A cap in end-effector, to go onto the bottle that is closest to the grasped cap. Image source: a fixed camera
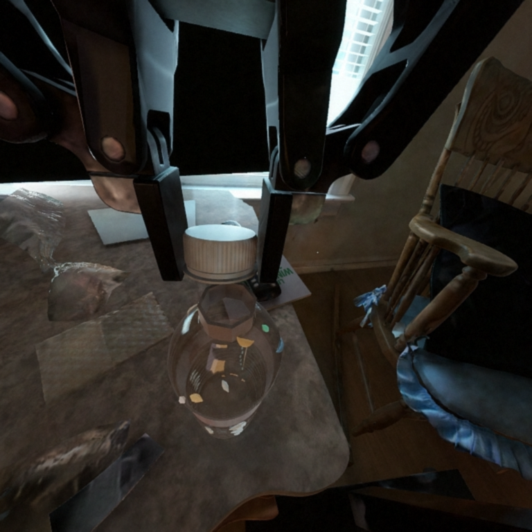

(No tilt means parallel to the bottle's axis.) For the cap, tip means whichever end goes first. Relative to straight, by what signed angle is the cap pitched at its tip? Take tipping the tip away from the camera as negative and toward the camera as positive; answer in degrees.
+21°
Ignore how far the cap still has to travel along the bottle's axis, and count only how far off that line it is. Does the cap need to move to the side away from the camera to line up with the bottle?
No
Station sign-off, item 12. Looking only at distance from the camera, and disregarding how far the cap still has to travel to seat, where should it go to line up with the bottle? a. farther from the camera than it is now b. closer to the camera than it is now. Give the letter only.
b
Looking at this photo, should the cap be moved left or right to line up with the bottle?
It should be moved right.
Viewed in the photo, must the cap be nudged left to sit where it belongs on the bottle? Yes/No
No
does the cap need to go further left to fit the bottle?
no
